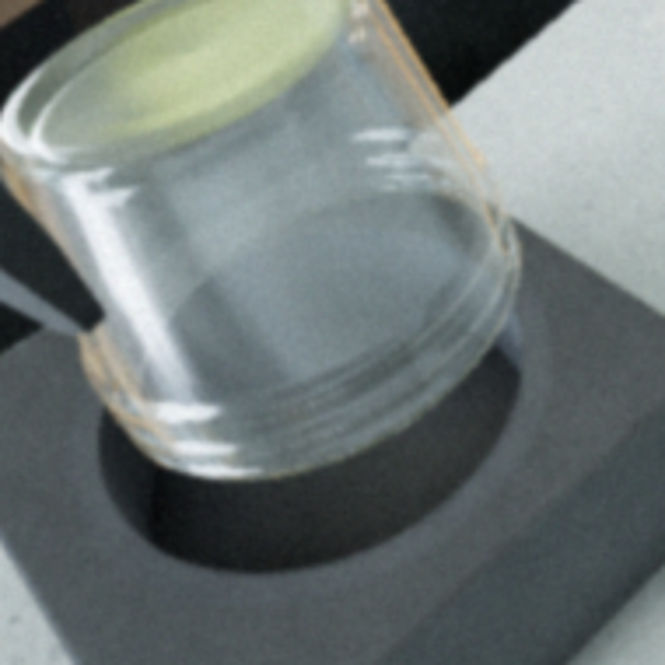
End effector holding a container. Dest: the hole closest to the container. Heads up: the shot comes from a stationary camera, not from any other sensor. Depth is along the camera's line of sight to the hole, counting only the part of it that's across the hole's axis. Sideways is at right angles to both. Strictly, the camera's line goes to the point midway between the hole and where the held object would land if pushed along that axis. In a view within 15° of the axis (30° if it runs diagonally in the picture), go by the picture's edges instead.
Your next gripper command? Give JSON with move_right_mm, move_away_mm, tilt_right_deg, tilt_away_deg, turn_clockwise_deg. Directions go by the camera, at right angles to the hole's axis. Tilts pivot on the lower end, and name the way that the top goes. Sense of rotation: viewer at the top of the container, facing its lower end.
{"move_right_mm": -6.4, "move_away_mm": -6.2, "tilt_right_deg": 6, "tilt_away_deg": -8, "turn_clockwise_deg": 0}
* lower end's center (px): (324, 314)
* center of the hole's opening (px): (312, 375)
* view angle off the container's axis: 54 degrees
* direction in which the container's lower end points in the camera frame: [0.28, 0.79, 0.54]
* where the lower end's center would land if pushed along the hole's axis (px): (334, 342)
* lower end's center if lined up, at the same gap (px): (301, 347)
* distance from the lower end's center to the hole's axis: 9 mm
